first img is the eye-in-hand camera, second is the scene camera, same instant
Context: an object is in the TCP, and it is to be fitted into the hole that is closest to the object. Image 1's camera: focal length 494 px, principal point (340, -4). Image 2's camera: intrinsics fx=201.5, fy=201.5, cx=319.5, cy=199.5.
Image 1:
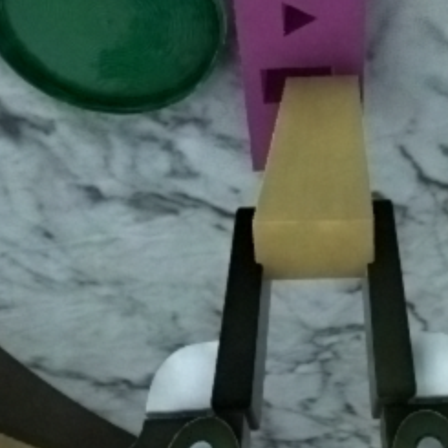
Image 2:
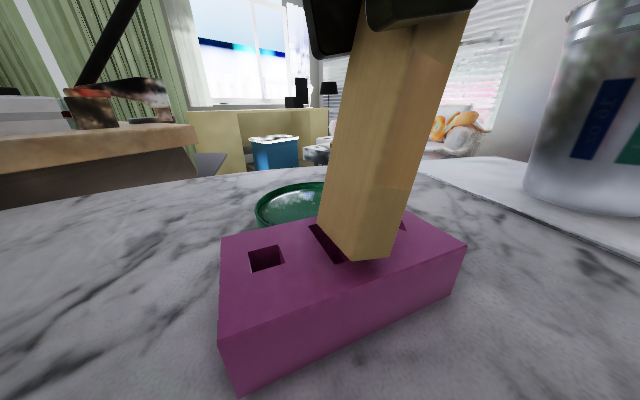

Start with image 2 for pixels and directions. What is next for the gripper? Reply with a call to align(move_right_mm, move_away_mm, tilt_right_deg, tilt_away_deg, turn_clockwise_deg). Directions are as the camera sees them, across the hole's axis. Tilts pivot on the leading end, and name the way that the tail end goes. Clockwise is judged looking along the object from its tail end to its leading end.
align(-4.1, 7.9, -11, -10, 1)
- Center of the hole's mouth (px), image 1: (298, 85)
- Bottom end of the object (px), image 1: (322, 94)
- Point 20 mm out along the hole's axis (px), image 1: (297, 123)
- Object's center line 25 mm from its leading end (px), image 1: (320, 130)
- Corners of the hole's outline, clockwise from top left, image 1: (260, 69), (333, 66), (334, 100), (263, 103)
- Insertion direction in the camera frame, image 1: [-0.06, -0.47, 0.88]
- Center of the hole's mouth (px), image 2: (337, 237)
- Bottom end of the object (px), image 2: (348, 238)
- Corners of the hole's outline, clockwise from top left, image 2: (307, 225), (339, 218), (374, 252), (334, 265)
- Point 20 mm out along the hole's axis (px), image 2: (338, 191)
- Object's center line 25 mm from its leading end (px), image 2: (366, 168)
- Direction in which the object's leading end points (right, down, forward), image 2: [-0.19, 0.94, 0.28]
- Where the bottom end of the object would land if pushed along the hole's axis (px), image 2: (348, 251)
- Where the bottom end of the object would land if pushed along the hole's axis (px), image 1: (322, 85)
